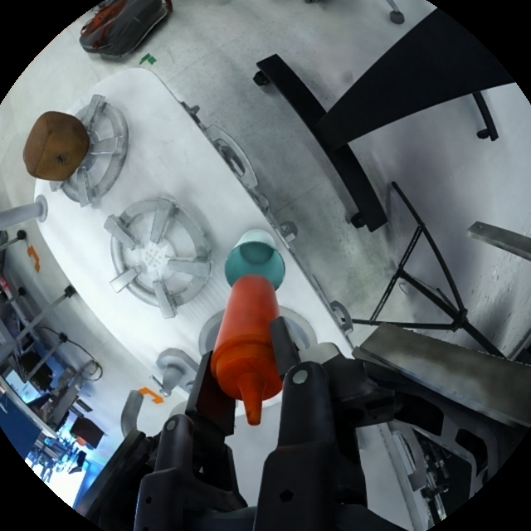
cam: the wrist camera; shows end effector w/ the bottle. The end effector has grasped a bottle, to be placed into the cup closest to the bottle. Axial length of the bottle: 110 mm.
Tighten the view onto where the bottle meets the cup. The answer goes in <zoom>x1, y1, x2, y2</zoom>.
<zoom>80, 190, 370, 480</zoom>
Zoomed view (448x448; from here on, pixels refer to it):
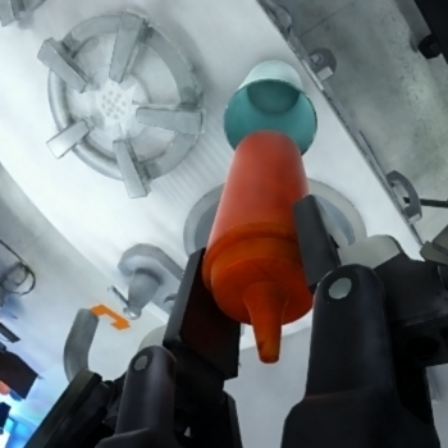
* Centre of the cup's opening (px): [269, 125]
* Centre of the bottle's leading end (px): [267, 161]
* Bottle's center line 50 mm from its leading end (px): [266, 214]
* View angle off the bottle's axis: 22°
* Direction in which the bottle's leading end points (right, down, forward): [-0.05, -0.25, 0.97]
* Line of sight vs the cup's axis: 22°
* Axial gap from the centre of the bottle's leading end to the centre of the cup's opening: 6 mm
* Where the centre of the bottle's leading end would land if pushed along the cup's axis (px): [268, 156]
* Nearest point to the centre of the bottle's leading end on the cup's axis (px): [269, 130]
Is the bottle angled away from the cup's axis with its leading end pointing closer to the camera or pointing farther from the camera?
Farther
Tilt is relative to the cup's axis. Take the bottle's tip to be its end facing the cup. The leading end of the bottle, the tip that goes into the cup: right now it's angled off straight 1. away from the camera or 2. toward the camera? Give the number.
1
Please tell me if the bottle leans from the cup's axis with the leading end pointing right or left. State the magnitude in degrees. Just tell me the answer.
Left, 1°
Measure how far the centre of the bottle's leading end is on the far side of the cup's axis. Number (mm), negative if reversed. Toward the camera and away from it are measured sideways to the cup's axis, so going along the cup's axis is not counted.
17
